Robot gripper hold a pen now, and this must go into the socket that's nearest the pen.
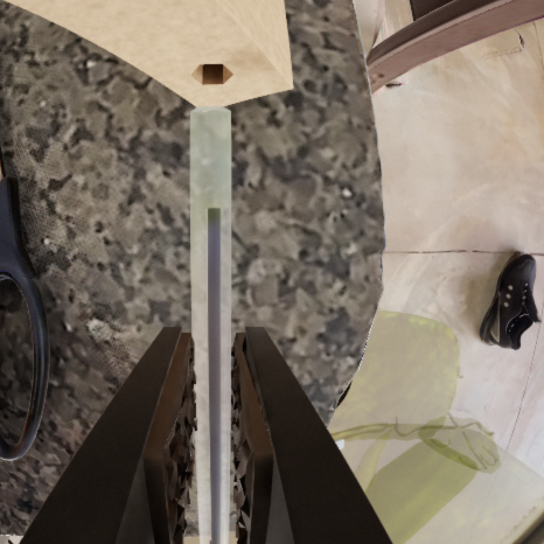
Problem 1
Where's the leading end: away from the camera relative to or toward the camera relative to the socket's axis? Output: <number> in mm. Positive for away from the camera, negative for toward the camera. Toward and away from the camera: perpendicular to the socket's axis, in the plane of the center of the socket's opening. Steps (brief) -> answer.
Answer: Leading end at [210, 110], socket at [211, 74]
Gap along the axis ≈ 12.4 mm
Pushed straight in, it lands at [210, 64]
Its miss has a component of 9.8 px toward the camera
Scale that way ≈ 2.59 px/mm
Offset = 9.8 / 2.59 = 3.8 mm
Final answer: -3.8

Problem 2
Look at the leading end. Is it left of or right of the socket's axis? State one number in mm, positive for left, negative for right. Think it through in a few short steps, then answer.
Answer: Leading end at [210, 110], socket at [211, 74]
Gap along the axis ≈ 12.4 mm
Pushed straight in, it lands at [210, 64]
Its miss has a component of 1.1 px left
Scale that way ≈ 4.74 px/mm
Offset = 1.1 / 4.74 = 0.2 mm
Final answer: 0.2

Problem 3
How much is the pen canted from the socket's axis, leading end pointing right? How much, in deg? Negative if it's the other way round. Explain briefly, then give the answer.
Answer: Leading end at [210, 110]
50 mm back along its center line: [211, 352]
If it were straight, that would be at [211, 362]
The difference has a component of 1.0 px right
At about 5.11 px/mm, that's 1.0 / 5.11 = 0.2 mm
Its back end leans asin(0.2 / 50) = 0° that way
Final answer: 0

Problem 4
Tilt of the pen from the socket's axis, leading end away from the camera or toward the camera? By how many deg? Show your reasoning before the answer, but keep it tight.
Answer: If it were straight, the pen would be seen about 59° from end-on
It's seen about 70° from end-on
Its back end leans 70 - 59 = 11° away from the camera, so its leading end points toward the camera
Final answer: 11° toward
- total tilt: 11°
